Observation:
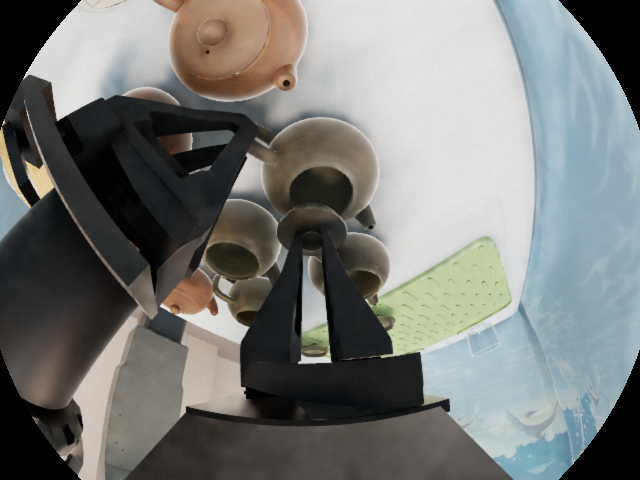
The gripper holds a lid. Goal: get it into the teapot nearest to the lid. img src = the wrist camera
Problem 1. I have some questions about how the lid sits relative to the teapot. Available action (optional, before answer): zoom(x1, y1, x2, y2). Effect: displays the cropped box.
zoom(220, 160, 390, 330)
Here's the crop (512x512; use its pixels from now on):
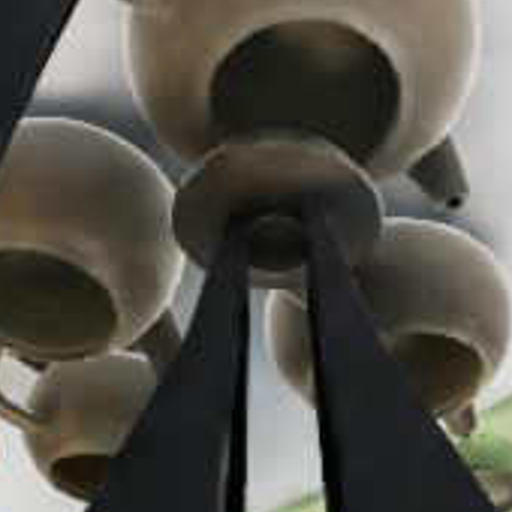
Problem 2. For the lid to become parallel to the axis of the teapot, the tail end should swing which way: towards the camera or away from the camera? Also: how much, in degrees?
Towards, 5°
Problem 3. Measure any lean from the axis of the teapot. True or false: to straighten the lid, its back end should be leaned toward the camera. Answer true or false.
true
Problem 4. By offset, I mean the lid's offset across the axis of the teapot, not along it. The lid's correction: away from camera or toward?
Toward the camera.
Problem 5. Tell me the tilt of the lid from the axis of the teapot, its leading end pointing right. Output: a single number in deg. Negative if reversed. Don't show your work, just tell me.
0
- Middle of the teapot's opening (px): [303, 105]
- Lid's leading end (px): [276, 190]
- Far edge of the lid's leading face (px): [278, 244]
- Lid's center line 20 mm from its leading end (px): [276, 262]
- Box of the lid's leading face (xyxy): [193, 126, 359, 244]
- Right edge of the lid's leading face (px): [359, 188]
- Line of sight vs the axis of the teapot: 34°
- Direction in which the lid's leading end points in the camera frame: [-0.03, -0.76, 0.65]
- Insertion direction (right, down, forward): [-0.03, -0.70, 0.71]
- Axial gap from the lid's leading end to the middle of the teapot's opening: 3.1 mm
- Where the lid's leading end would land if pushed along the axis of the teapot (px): [276, 181]
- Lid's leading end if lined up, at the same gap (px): [304, 114]
